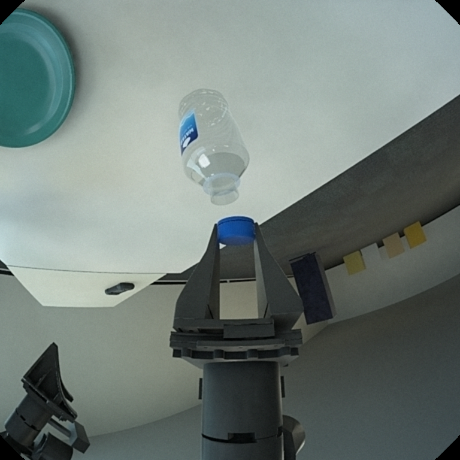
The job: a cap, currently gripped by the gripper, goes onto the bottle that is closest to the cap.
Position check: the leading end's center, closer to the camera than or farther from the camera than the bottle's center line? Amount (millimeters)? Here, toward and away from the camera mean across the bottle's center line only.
9.3 mm farther
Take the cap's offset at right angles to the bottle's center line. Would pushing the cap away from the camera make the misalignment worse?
Yes
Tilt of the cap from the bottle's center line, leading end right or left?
Right
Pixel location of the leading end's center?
[235, 223]
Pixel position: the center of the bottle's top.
[224, 197]
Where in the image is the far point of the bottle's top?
[226, 204]
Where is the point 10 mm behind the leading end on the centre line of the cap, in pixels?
[236, 234]
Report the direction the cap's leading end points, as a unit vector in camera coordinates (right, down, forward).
[-0.05, -0.94, 0.33]
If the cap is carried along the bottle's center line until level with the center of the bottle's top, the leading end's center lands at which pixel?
[230, 202]
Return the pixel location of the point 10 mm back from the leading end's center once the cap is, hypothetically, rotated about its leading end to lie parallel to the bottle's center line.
[238, 234]
